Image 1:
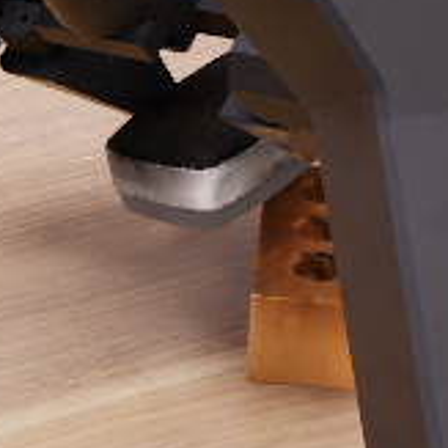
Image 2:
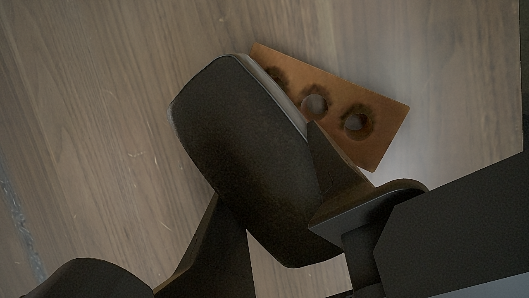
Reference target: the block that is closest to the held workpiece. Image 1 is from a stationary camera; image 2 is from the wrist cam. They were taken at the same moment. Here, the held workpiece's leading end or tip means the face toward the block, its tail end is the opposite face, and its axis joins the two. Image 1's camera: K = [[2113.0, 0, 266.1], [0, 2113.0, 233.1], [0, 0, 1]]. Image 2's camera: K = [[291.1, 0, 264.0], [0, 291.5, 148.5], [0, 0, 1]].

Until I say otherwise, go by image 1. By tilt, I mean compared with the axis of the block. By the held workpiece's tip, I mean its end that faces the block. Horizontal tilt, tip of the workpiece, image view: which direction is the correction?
Left
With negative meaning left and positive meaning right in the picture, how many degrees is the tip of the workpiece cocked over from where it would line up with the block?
10°
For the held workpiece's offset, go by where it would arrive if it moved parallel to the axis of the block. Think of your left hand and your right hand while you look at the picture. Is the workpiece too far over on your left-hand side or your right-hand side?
It's too far over on the left-hand side.
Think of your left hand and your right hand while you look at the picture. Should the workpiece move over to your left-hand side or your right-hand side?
It should move over to the right-hand side.
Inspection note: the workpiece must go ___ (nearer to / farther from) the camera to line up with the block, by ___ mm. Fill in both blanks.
Nearer to, 8.4 mm
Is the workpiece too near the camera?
No
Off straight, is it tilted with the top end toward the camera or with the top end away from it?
Top away
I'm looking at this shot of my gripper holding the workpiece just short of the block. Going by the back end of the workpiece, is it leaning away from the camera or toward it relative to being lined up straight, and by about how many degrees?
Away from the camera, 2°
